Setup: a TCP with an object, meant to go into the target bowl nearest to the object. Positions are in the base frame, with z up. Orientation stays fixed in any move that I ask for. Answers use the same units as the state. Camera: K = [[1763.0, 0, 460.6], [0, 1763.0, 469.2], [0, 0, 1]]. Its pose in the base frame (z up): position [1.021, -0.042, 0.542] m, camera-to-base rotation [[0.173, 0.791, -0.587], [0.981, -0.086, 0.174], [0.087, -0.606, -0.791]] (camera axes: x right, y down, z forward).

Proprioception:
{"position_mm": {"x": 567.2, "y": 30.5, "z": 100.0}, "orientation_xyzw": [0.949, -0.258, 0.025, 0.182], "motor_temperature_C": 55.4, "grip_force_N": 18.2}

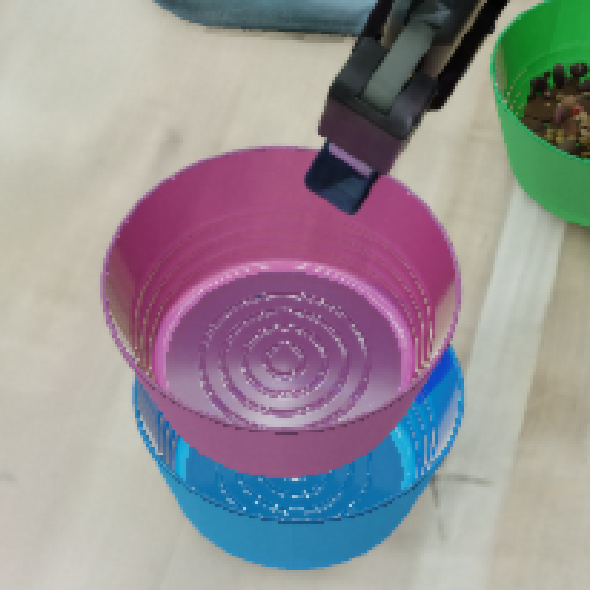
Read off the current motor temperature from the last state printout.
55.4 C
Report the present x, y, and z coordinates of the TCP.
{"x": 567.2, "y": 30.5, "z": 100.0}
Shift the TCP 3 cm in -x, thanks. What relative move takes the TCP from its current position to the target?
{"x": -30.0, "y": 0.0, "z": 0.0}
